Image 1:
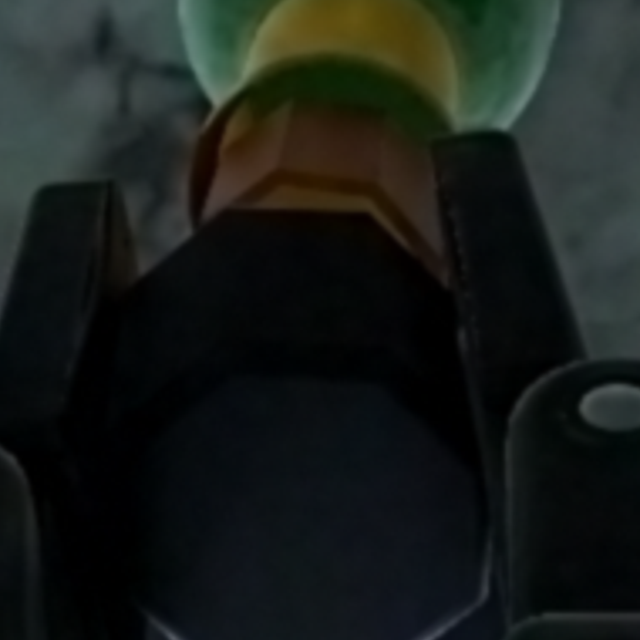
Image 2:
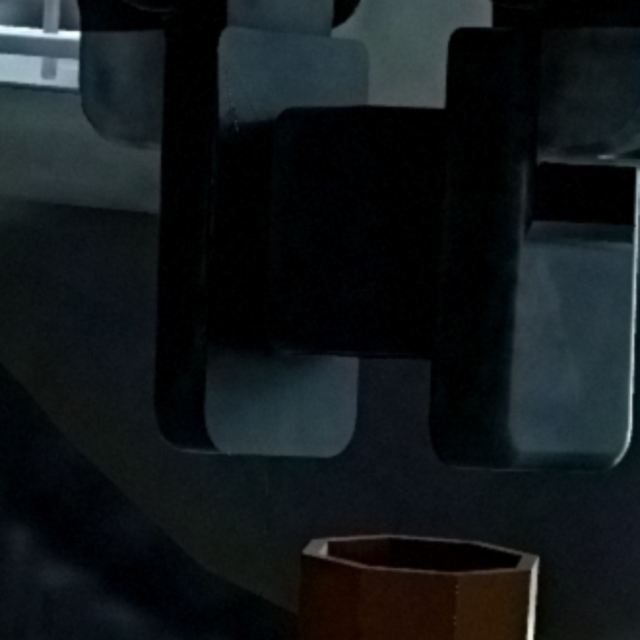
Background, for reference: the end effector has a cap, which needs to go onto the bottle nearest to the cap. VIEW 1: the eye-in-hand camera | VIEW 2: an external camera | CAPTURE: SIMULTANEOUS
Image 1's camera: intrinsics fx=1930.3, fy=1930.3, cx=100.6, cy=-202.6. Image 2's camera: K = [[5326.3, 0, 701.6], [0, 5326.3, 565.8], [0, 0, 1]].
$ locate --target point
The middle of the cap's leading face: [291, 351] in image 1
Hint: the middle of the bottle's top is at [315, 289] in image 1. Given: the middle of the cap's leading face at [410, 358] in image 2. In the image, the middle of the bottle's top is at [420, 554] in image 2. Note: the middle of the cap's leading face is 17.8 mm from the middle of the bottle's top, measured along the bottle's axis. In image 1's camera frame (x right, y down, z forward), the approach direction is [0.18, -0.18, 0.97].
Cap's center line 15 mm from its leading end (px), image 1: [295, 470]
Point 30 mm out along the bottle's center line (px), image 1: [283, 476]
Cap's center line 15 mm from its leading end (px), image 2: [417, 188]
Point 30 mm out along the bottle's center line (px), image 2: [441, 219]
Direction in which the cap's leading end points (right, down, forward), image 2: [-0.04, 1.00, 0.02]
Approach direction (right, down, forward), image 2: [-0.07, 0.99, 0.15]
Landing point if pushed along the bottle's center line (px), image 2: [398, 557]
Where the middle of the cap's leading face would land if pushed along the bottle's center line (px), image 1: [309, 253]
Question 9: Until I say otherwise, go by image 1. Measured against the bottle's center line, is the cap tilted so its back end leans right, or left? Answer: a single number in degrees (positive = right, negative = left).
7
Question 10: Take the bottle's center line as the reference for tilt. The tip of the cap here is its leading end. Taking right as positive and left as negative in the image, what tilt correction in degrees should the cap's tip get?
7°
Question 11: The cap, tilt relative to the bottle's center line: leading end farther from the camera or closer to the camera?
Closer
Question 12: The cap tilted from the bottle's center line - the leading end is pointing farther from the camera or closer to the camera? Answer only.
Closer
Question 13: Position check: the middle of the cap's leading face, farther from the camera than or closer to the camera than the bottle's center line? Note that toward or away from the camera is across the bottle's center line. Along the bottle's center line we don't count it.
Closer
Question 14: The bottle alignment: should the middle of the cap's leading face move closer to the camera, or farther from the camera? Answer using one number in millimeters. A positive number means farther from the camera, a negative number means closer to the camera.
3.1
